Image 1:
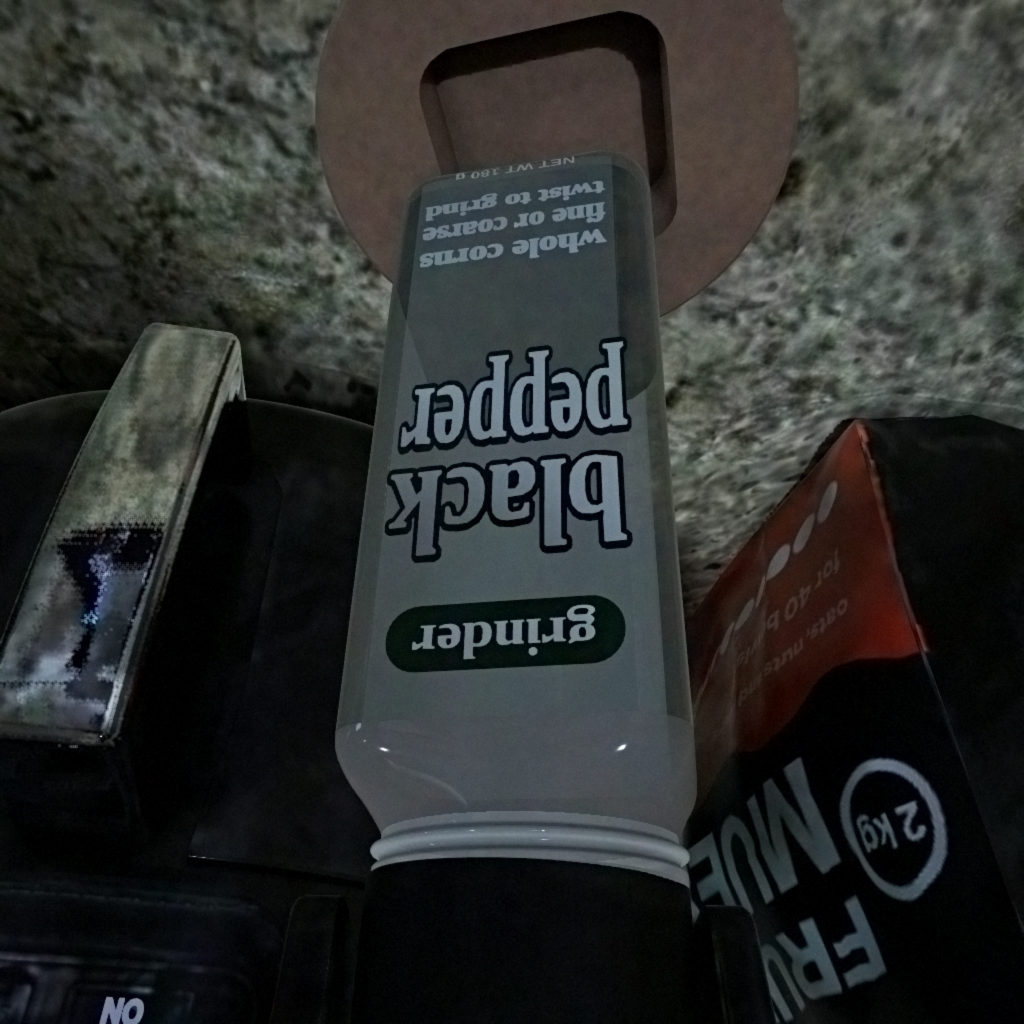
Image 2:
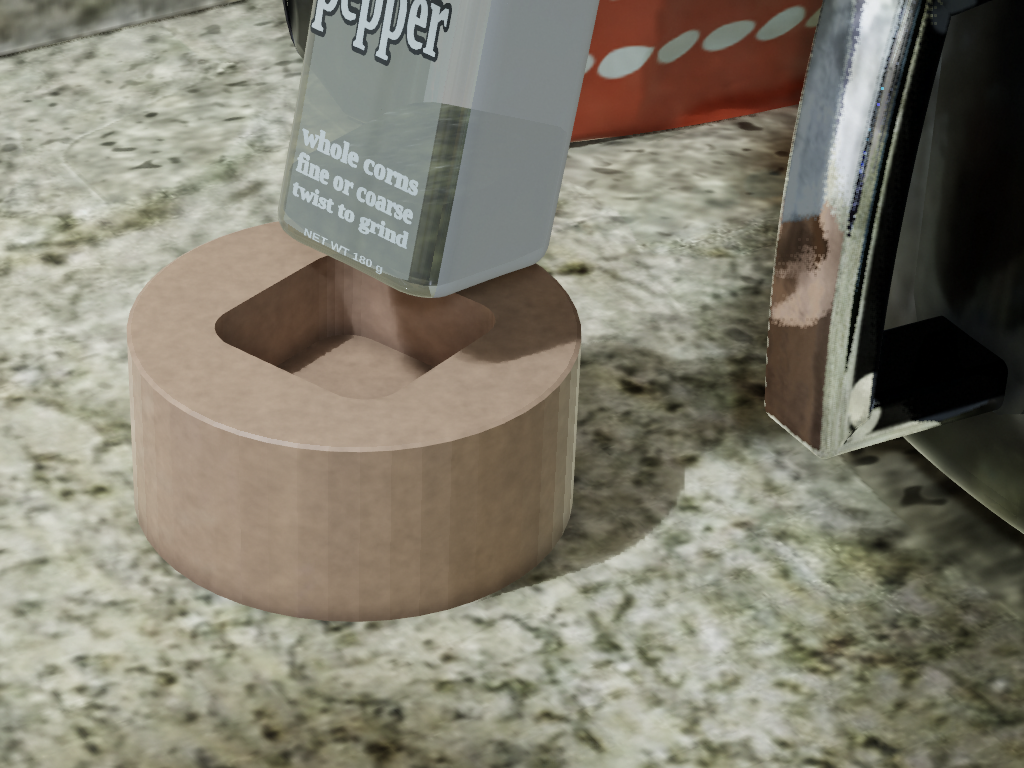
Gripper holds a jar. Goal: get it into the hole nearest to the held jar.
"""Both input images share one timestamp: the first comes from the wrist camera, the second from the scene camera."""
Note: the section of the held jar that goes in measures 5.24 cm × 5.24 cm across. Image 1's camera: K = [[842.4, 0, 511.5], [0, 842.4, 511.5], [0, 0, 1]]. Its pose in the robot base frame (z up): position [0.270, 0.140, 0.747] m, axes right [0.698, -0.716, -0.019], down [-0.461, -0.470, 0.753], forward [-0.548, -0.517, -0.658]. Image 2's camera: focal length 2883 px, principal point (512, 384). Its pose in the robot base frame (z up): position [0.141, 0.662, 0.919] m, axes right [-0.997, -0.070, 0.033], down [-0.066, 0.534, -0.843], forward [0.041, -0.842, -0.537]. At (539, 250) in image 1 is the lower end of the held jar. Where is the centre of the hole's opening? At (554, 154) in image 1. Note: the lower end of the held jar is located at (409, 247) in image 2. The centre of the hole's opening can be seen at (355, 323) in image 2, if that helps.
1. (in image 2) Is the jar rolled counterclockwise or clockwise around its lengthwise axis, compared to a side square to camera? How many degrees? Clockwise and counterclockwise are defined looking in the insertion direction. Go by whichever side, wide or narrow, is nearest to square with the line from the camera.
35° clockwise
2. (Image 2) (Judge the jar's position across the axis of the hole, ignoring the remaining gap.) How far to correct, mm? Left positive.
13 mm
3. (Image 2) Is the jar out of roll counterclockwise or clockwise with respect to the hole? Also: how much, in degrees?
1° clockwise
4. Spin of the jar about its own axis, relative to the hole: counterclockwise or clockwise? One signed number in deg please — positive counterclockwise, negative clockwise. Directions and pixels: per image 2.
-1
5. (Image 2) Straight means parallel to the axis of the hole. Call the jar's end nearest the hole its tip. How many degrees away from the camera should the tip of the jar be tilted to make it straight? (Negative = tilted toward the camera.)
6°
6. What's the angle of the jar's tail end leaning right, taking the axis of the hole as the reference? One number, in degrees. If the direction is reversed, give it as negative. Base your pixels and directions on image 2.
9
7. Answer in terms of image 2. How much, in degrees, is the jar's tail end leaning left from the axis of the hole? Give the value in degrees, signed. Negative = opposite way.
-9
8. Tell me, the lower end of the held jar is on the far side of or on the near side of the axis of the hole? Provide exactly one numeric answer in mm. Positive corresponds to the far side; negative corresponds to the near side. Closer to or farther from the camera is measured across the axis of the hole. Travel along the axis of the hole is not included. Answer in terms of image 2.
6
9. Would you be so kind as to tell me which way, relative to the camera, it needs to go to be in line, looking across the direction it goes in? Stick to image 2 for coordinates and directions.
Toward the camera
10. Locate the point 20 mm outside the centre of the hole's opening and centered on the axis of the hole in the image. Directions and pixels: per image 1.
(555, 198)
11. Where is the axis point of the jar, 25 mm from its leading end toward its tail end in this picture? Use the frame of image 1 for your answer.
(538, 332)
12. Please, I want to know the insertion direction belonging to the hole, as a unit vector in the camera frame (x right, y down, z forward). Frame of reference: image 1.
[0.02, -0.75, 0.66]
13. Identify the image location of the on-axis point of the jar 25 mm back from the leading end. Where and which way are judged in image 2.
(426, 150)
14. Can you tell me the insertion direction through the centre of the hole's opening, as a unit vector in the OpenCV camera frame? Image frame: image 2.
[-0.03, 0.84, 0.54]
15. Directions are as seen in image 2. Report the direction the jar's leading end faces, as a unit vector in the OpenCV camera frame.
[-0.18, 0.89, 0.43]
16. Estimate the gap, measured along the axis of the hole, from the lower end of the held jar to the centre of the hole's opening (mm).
18
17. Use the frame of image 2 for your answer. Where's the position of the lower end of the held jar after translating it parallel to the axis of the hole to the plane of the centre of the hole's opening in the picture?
(408, 311)
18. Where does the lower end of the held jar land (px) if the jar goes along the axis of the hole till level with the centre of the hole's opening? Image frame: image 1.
(539, 209)
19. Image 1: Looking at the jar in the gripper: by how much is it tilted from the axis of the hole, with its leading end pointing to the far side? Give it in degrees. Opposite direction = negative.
-11
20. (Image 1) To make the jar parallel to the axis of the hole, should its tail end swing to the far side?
No
